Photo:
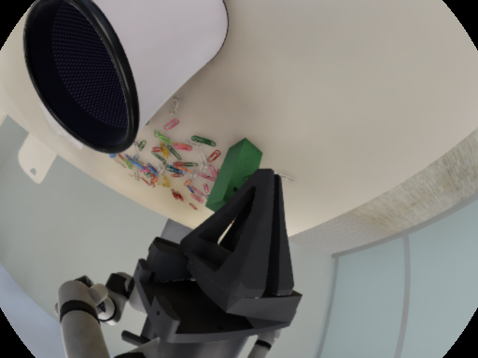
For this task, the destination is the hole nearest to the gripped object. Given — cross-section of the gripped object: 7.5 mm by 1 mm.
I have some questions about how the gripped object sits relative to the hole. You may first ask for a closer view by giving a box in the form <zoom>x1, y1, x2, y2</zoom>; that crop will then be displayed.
<zoom>190, 130, 290, 230</zoom>
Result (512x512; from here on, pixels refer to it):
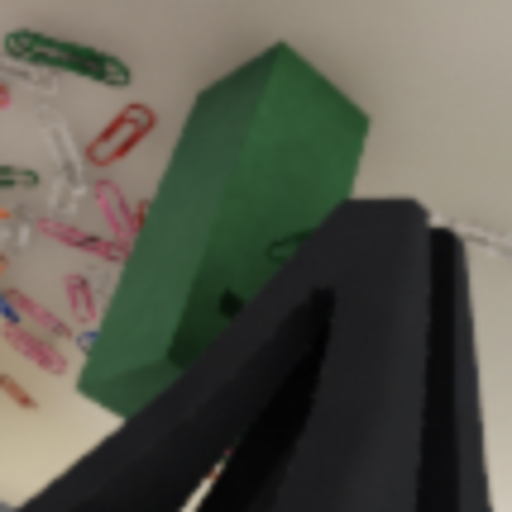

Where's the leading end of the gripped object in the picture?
(272, 258)

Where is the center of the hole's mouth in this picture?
(245, 315)

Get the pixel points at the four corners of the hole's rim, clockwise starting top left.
(224, 287), (273, 321), (266, 343), (216, 309)

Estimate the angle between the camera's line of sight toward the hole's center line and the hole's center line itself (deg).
43

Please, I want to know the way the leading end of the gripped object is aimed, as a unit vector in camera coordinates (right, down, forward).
[-0.70, 0.22, 0.68]

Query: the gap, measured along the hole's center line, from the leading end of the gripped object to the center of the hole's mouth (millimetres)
10.8

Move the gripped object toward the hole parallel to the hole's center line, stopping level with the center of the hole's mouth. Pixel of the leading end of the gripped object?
(228, 276)

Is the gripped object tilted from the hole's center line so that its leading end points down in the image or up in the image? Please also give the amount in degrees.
Unclear from this view: probably between 13° up and 22° down. A closer look or another angle would help.

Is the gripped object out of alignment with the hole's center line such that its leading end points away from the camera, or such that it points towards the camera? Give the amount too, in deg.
Hard to tell from this view: probably between 26° towards and 10° away. A closer look or another angle would help.

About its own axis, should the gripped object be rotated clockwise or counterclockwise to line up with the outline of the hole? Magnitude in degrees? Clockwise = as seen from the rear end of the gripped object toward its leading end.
Unclear from this view: probably between 13° clockwise and 20° counterclockwise. I'd look again from closer, or from another side.

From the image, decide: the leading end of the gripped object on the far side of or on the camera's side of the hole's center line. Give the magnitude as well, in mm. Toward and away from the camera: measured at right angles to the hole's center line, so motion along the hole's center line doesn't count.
0.4 mm to the camera's side
